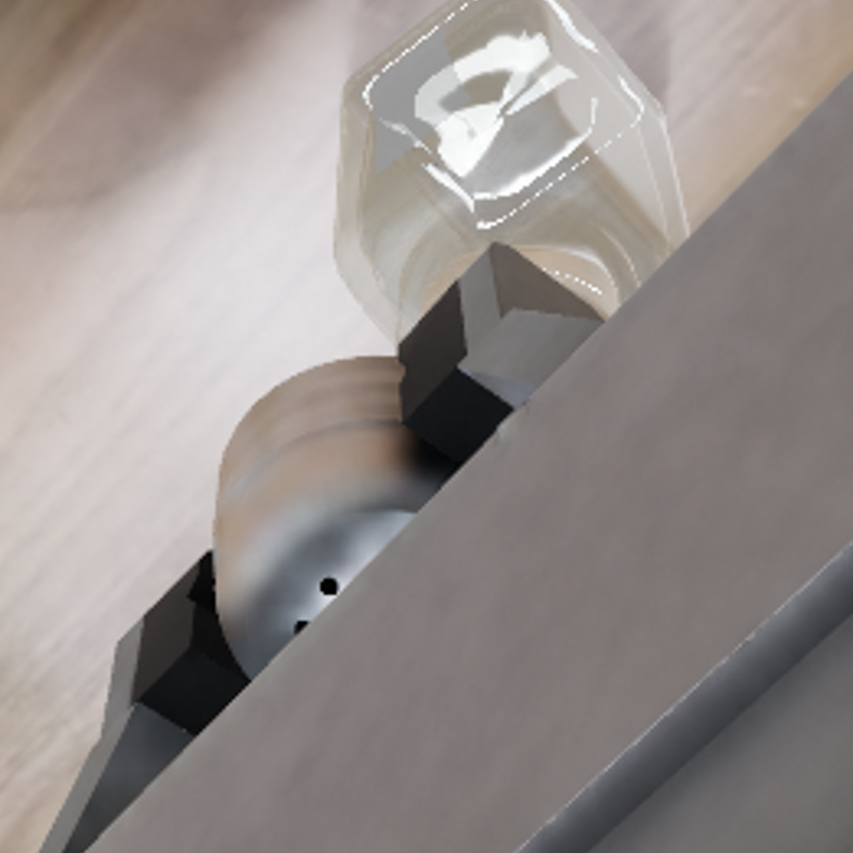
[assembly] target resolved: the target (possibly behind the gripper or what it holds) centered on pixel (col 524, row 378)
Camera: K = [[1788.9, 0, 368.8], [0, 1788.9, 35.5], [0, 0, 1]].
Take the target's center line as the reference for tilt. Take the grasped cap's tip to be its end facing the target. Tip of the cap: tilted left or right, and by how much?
Left by 3°

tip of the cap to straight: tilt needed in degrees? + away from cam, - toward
+3°

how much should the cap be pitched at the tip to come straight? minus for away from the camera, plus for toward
-3°

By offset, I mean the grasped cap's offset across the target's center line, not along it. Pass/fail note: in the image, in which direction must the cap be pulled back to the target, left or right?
Right

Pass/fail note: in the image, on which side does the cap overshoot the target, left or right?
Left
